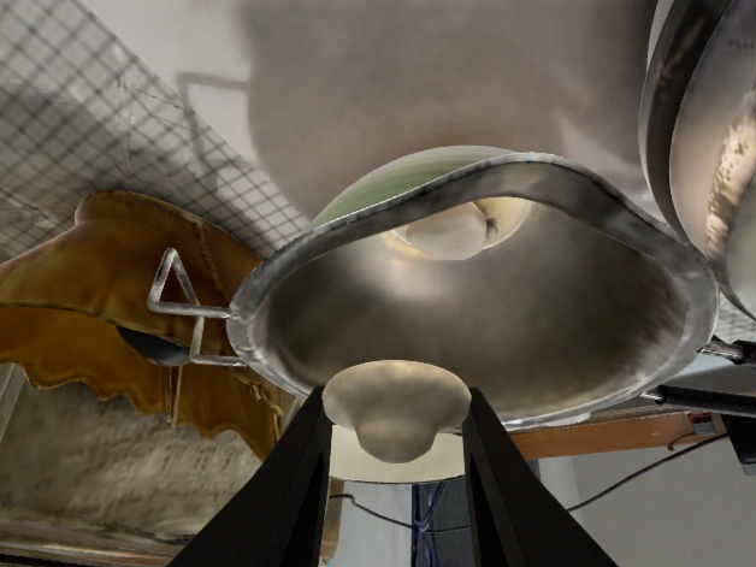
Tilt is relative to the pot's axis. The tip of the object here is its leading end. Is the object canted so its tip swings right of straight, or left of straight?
Left
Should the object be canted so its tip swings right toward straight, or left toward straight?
Right
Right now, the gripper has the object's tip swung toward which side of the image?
Left
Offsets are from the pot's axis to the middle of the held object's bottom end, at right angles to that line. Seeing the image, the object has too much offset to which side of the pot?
The left
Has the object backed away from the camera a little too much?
No
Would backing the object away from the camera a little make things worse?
No
